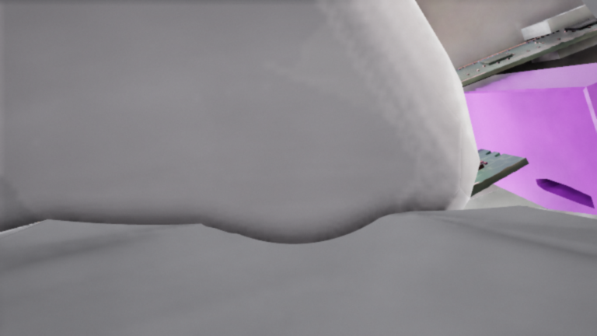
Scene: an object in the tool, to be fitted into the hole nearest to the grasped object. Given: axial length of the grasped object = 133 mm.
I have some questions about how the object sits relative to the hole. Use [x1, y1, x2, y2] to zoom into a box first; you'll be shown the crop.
[397, 40, 597, 240]
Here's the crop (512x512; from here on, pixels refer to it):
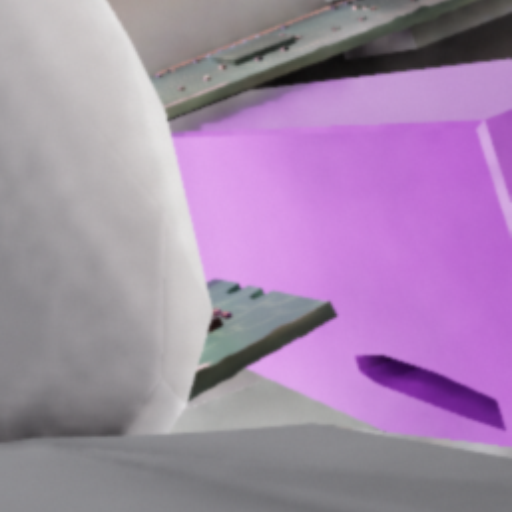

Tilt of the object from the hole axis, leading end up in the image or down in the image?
Up

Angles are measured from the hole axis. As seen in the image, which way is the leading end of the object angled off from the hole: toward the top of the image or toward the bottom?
top

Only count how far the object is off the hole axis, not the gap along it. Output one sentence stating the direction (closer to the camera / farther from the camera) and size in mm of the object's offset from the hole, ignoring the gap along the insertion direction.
The object is 4 mm closer to the camera.
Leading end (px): [269, 294]
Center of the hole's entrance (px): [420, 384]
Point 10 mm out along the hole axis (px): [332, 416]
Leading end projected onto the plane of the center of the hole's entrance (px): [375, 254]
